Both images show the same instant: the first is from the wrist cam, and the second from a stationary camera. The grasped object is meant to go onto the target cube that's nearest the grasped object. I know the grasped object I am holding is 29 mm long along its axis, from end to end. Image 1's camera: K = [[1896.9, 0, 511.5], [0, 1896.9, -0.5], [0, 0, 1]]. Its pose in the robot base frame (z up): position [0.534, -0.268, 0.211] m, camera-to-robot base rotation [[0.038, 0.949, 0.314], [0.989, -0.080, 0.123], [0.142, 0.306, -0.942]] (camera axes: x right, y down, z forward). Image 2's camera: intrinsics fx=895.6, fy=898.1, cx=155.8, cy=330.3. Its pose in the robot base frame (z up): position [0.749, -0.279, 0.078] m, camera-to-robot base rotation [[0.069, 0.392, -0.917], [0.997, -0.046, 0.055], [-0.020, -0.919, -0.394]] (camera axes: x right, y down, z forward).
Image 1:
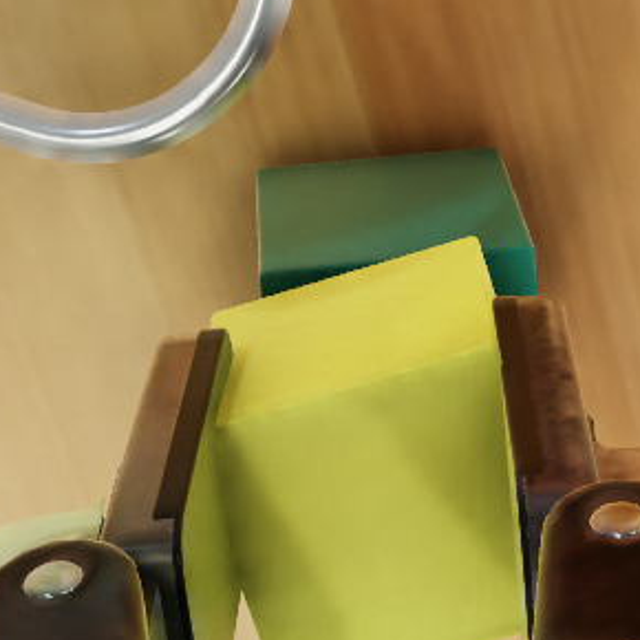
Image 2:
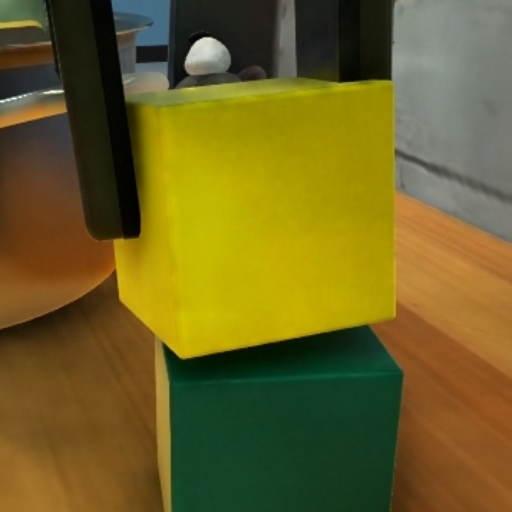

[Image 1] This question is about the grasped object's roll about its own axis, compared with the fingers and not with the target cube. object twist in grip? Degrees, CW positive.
-11°

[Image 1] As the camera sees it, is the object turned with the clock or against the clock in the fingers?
against

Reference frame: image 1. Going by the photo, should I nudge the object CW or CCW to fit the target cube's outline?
Nudge it 13° CW.

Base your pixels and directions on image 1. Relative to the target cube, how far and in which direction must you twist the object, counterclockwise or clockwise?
Twist it 13° clockwise.

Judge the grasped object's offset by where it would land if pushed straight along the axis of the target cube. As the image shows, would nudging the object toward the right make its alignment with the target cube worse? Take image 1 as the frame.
No

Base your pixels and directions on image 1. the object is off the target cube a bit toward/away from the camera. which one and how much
toward, 1 mm

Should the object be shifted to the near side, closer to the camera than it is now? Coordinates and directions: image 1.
No

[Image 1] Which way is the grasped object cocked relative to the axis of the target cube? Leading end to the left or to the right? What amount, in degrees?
Right, 3 degrees

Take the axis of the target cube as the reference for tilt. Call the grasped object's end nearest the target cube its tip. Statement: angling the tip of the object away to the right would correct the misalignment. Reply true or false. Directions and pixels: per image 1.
false

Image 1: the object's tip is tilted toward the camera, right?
no

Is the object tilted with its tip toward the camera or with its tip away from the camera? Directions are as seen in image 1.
It's tilted 6° with its tip away from the camera.
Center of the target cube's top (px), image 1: (406, 383)
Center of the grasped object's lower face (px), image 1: (383, 393)
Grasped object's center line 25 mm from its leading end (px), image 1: (386, 506)
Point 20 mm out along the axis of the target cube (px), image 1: (424, 484)
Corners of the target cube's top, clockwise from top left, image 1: (257, 273), (537, 246), (546, 486), (279, 517)
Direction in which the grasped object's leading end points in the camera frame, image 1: [-0.08, -0.22, 0.97]
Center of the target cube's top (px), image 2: (266, 330)
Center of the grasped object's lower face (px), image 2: (247, 310)
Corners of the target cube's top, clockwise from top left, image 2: (152, 296), (344, 287), (407, 371), (168, 383)
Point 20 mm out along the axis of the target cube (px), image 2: (271, 186)
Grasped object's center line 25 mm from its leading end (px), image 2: (236, 123)
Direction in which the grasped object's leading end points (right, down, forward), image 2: [0.09, 0.95, 0.31]
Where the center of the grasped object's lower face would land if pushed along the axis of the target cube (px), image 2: (247, 329)
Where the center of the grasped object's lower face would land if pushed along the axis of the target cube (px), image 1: (381, 380)

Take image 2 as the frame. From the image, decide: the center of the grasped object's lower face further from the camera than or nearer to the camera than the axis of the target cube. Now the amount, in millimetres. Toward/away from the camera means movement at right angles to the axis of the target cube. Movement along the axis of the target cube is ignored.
0 mm

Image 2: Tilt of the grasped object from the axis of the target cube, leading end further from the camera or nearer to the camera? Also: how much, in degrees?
Nearer, 5 degrees

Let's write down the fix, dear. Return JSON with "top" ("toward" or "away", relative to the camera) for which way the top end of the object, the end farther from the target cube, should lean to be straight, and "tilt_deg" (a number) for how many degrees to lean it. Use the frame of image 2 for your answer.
{"top": "toward", "tilt_deg": 5}
